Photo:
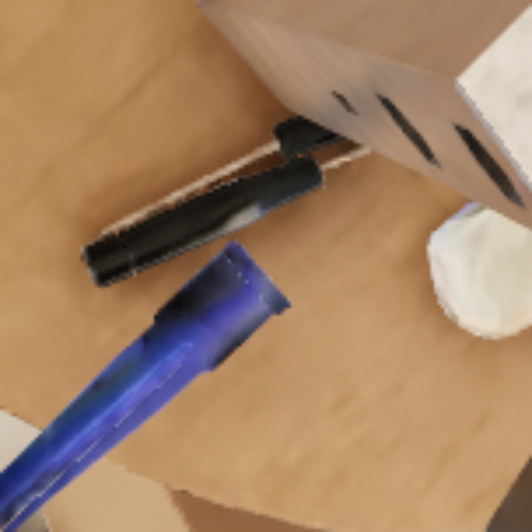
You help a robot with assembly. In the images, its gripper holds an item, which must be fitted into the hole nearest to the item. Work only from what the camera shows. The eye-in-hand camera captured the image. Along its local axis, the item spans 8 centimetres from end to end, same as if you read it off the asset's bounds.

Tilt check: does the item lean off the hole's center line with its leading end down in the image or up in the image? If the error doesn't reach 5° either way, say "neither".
neither
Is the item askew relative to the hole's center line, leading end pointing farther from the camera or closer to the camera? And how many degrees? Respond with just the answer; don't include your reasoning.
farther, 1°
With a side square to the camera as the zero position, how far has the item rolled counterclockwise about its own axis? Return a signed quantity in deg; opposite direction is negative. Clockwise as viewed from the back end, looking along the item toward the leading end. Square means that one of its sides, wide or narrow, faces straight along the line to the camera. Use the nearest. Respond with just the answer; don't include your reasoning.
-28
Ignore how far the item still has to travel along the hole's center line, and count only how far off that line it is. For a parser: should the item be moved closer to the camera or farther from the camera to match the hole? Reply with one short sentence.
It should be moved farther from the camera.
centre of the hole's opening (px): (409, 131)
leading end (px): (263, 271)
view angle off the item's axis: 87°
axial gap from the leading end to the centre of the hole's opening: 27 mm
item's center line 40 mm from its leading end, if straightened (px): (38, 491)
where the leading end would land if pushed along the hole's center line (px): (416, 120)
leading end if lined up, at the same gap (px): (263, 275)
